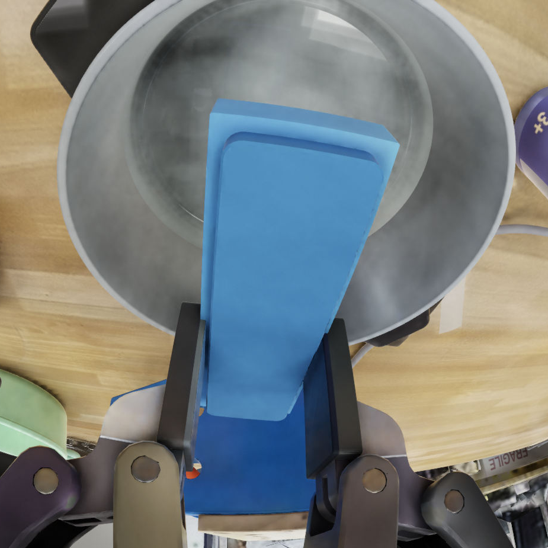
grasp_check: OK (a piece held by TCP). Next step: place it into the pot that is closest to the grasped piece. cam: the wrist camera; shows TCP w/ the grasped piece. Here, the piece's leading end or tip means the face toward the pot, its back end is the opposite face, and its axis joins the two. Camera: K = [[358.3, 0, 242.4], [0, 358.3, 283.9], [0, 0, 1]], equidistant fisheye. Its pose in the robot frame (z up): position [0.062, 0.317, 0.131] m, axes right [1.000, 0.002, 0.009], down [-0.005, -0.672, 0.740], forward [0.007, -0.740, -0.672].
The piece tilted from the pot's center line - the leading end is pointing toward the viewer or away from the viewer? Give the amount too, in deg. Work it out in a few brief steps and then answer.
If it were straight, the piece would be seen about 49° from end-on
It's seen about 45° from end-on
Its back end leans 49 - 45 = 4° toward the viewer, so its leading end points away from the viewer
Answer: away, 4 deg

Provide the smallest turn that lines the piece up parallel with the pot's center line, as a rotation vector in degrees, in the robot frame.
[4, 3, 0]

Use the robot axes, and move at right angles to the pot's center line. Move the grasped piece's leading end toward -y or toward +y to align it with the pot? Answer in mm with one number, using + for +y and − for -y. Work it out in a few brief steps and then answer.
Move to the right ≈ 10.9 mm, along [0.98, 0.17, 0.00]
Move away from the viewer ≈ -11.7 mm, along [0.17, -0.98, 0.00]
y: 10.9 × 0.17 + -11.7 × -0.98 = 13.3 mm
Answer: 13.3

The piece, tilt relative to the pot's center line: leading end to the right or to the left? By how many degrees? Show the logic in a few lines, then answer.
Leading end at (266,294)
10 mm back along its center line: (266,323)
If it were straight, that would be at (268,325)
The difference has a component of 2.0 px to the left
At about 4.19 px/mm, that's 2.0 / 4.19 = 0.5 mm
Its back end leans asin(0.5 / 10) = 3° that way, so its leading end points to the right
Answer: right, 3 deg

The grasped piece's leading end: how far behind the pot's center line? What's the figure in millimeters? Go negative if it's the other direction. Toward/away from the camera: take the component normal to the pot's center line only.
11.7

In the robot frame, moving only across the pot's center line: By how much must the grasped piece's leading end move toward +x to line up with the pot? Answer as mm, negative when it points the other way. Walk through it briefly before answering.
Move to the right ≈ 10.9 mm, along [0.98, 0.17, 0.00]
Move away from the viewer ≈ -11.7 mm, along [0.17, -0.98, 0.00]
x: 10.9 × 0.98 + -11.7 × 0.17 = 8.7 mm
Answer: 8.7

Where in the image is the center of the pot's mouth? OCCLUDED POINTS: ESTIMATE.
(301,227)

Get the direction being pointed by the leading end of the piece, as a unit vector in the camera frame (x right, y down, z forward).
[0.05, -0.69, 0.72]

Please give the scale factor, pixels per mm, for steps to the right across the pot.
3.9

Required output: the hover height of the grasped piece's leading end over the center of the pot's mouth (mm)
10.5 mm

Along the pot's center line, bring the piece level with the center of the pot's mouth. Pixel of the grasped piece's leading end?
(264,265)
